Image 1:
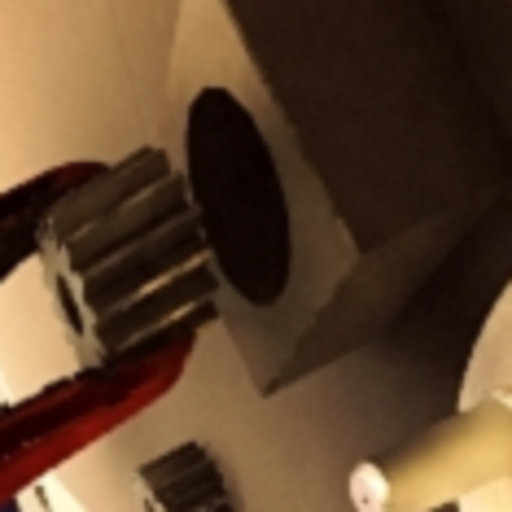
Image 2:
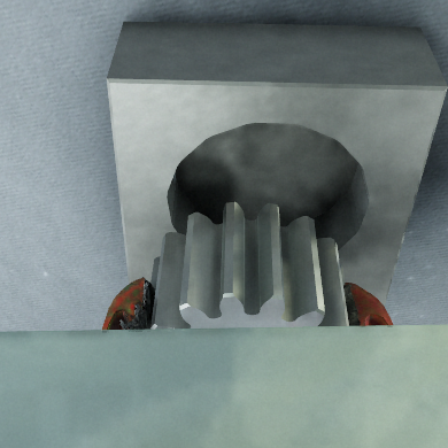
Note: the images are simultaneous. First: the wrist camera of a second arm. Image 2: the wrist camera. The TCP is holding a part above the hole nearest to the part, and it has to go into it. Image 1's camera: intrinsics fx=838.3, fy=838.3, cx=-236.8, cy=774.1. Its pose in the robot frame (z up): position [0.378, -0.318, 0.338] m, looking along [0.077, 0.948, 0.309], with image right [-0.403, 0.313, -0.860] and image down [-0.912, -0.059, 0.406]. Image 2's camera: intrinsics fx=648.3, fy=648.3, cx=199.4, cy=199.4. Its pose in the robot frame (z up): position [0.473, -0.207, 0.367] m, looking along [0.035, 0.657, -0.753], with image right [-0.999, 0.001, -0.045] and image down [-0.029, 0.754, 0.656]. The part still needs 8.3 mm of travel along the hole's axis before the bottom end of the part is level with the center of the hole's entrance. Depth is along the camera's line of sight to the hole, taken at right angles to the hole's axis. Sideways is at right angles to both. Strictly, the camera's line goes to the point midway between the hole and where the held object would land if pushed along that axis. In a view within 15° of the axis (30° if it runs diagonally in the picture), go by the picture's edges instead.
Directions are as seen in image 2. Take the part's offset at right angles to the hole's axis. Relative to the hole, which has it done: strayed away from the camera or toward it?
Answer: away
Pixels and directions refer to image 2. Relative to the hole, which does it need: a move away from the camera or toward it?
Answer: toward
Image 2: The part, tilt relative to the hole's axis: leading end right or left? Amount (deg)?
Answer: 0°
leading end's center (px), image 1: (178, 241)
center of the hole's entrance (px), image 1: (235, 203)
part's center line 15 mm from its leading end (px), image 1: (113, 279)
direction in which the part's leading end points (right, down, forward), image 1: [0.86, -0.40, -0.31]
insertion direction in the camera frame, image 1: [0.86, -0.41, -0.31]
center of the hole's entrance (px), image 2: (267, 205)
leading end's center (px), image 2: (247, 269)
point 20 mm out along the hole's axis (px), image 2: (270, 271)
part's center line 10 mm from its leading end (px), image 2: (247, 303)
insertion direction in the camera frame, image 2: [0.05, -0.66, 0.75]
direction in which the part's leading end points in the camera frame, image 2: [0.05, -0.66, 0.75]
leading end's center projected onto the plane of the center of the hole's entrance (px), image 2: (246, 243)
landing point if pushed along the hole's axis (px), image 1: (215, 219)
